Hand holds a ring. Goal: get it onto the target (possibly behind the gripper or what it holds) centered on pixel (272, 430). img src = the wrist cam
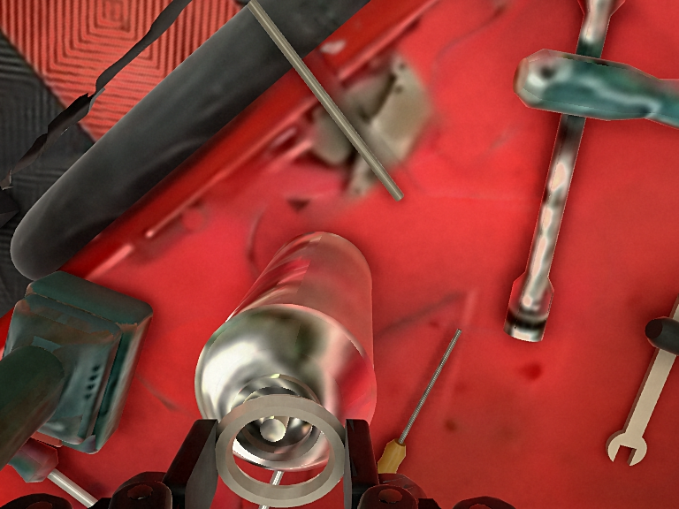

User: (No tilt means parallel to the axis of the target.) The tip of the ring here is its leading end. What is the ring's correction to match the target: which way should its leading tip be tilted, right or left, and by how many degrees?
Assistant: Right, 6.4 degrees

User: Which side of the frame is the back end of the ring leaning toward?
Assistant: Right

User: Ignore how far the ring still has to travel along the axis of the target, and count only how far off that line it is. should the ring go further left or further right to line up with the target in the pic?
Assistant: further left

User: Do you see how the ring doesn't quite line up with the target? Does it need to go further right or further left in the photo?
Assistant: It needs to go further left.

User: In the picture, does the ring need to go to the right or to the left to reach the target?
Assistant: It needs to go to the left.

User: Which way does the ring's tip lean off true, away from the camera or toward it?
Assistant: Toward

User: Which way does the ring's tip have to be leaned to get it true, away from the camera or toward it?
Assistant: Away

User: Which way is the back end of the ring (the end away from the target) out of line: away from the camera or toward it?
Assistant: Away from the camera
